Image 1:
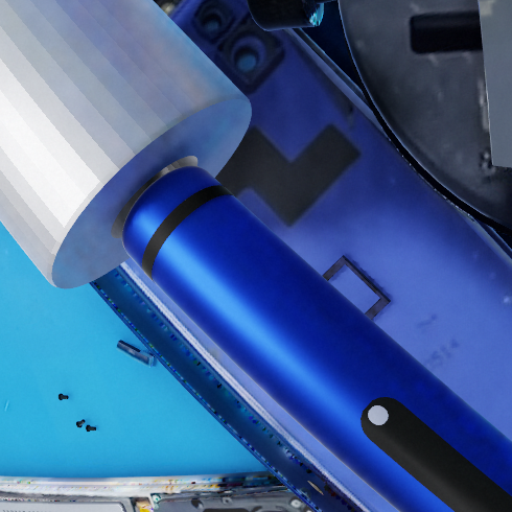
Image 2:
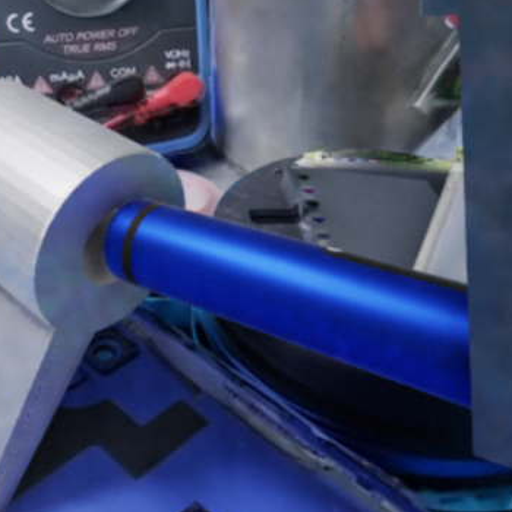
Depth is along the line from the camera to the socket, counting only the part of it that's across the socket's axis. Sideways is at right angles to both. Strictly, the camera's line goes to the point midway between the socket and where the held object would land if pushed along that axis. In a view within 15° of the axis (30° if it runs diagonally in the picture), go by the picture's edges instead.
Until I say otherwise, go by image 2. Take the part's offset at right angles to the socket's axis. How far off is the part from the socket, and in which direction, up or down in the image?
2.7 mm up
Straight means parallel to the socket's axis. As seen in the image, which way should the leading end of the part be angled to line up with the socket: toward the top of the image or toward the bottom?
top
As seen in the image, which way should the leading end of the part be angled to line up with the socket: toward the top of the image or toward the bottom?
top
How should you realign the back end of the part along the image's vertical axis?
Tilt it down
